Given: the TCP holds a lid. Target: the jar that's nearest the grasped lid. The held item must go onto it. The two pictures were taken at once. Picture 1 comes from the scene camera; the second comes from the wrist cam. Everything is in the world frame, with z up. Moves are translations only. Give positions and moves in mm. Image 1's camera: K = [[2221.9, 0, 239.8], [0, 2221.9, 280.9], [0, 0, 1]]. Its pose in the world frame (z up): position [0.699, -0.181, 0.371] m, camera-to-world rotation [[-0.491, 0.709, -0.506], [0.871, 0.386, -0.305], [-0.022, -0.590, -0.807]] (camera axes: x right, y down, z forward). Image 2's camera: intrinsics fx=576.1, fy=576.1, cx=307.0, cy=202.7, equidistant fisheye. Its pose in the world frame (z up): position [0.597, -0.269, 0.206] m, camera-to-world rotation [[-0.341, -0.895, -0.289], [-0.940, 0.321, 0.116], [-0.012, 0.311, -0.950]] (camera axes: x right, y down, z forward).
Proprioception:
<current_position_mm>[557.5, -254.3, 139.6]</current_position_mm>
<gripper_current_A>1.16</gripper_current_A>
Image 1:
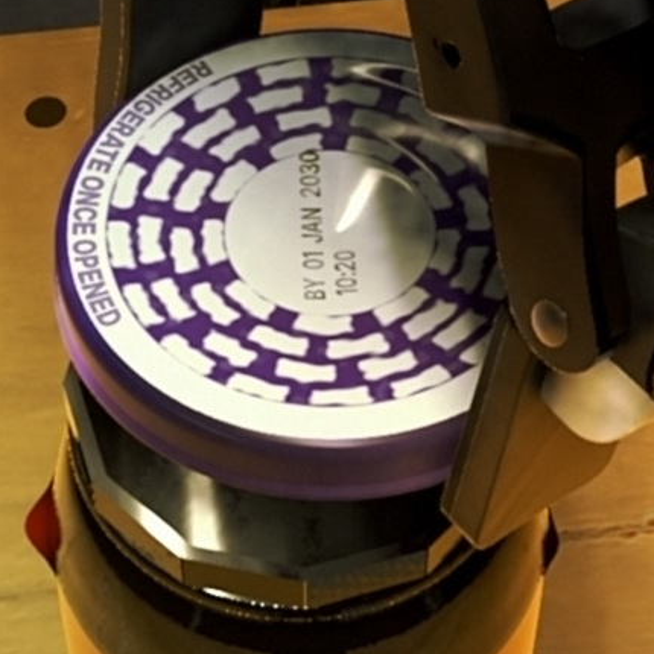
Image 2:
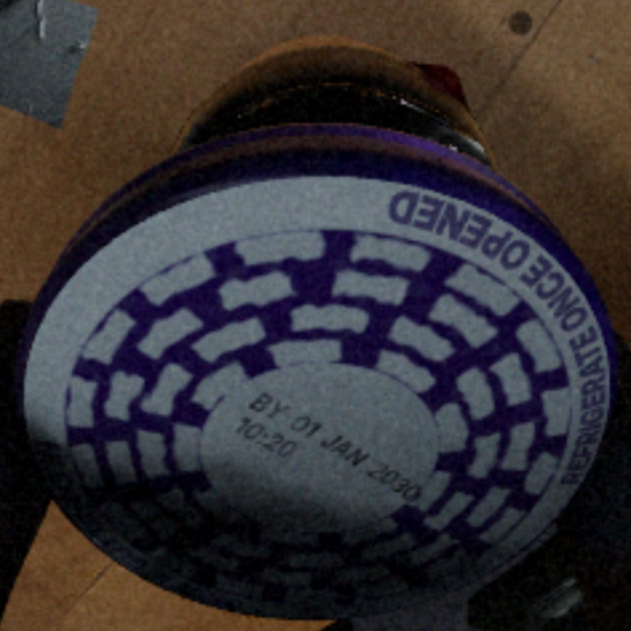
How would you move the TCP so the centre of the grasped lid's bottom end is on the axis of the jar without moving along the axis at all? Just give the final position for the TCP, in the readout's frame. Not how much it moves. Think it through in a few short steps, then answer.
Now at [557.5, -254.3, 139.6]
Move by [1.4, -3.9, 0.0]
x: 557.5 + 1.4 = 558.9
y: -254.3 - 3.9 = -258.2
z: 139.6 + 0.0 = 139.6
So: [558.9, -258.2, 139.6]
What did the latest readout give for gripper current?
1.16 A
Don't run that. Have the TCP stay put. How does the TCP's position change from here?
[0.0, 0.0, 0.0]
